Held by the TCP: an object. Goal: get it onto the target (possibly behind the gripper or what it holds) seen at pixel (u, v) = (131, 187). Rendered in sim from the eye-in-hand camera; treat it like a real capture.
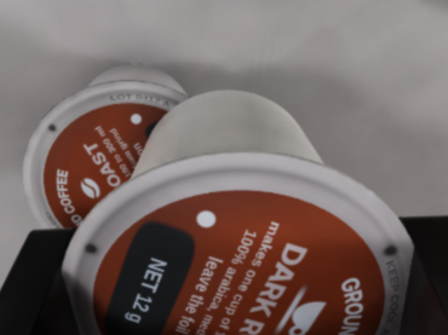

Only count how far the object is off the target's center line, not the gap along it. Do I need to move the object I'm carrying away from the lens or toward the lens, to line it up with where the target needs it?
I need to move it away from the lens.
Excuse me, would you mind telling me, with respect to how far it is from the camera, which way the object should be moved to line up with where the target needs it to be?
Farther from the camera
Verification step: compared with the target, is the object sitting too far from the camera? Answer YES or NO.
NO
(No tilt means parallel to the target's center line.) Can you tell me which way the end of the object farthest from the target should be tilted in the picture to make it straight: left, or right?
Right
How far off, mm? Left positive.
-22 mm
